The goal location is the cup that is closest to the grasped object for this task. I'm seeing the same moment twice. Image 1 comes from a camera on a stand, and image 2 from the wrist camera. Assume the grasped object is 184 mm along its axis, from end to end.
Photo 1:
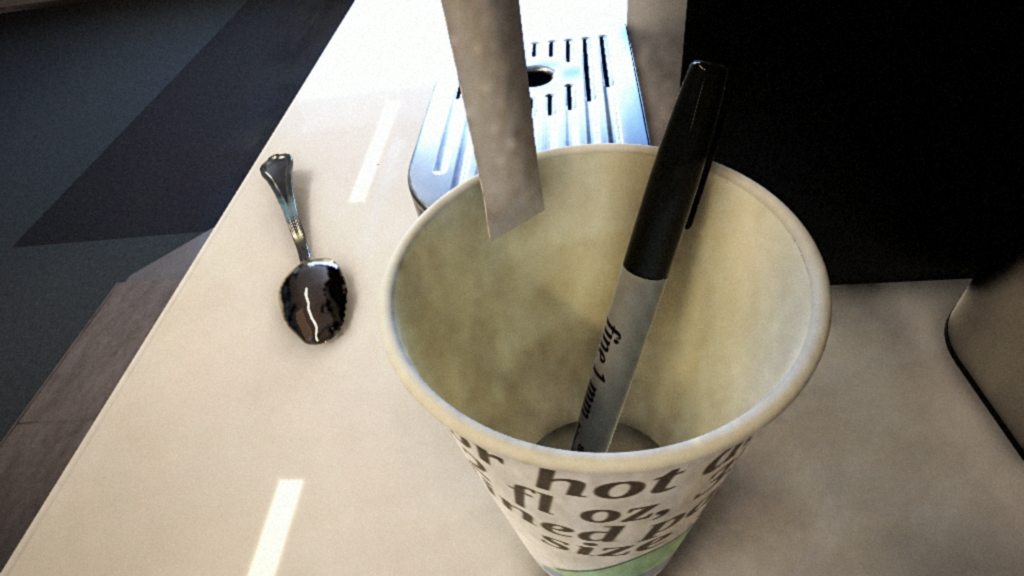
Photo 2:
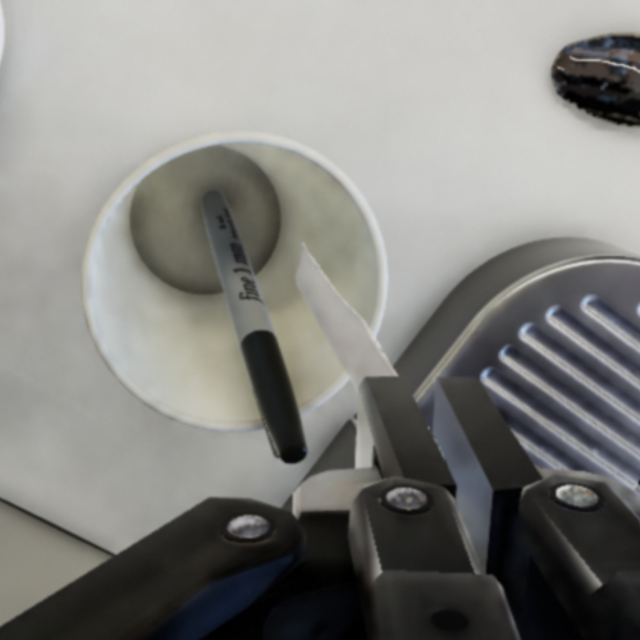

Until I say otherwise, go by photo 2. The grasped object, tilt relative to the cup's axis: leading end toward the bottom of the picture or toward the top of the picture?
down

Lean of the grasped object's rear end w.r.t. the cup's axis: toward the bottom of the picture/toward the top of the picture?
up

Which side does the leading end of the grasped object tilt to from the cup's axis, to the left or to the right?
right

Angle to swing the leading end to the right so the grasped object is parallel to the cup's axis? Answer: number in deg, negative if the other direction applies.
-4

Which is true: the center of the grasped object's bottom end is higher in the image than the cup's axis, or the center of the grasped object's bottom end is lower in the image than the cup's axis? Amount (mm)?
6 mm higher

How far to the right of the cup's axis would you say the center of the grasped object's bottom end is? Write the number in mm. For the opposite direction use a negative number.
19
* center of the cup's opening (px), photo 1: [592, 262]
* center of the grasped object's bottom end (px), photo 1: [517, 225]
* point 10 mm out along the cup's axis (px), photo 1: [591, 225]
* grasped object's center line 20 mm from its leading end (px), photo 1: [506, 151]
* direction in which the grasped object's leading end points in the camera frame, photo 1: [0.12, 0.63, 0.76]
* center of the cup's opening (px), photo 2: [236, 288]
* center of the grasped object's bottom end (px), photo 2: [303, 268]
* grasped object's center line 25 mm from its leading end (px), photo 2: [312, 284]
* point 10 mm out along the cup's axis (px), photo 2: [240, 296]
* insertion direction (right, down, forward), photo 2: [-0.08, -0.29, 0.95]
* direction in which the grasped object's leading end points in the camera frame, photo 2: [-0.01, -0.26, 0.97]
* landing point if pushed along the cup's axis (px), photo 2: [302, 267]
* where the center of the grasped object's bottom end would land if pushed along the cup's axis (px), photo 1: [518, 228]
